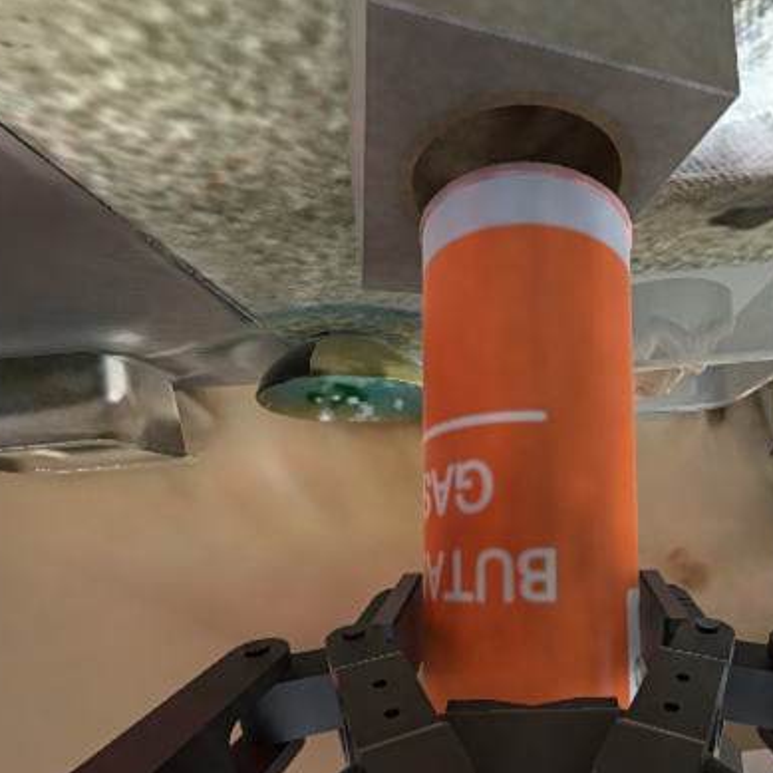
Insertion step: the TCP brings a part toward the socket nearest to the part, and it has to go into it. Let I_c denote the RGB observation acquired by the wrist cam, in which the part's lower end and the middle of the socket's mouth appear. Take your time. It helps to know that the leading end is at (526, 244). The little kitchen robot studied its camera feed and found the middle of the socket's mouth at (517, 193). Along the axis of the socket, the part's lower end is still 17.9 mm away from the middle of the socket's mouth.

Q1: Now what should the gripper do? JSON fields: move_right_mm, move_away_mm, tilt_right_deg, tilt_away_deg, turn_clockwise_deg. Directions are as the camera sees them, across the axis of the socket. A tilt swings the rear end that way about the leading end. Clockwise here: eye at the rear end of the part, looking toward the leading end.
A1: {"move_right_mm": -1.2, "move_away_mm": 2.8, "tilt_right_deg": 4, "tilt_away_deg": 5, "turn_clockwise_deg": 0}

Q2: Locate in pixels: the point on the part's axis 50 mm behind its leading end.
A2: (528, 399)

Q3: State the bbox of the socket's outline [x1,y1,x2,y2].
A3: [411, 104, 622, 251]

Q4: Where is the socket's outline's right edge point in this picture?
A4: (621, 182)

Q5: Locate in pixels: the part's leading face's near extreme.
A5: (519, 158)

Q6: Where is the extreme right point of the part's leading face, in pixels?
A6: (630, 240)

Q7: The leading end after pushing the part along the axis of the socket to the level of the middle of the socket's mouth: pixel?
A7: (521, 187)

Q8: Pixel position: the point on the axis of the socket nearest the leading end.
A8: (523, 249)

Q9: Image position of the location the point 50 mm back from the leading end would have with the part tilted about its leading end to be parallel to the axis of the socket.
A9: (541, 402)
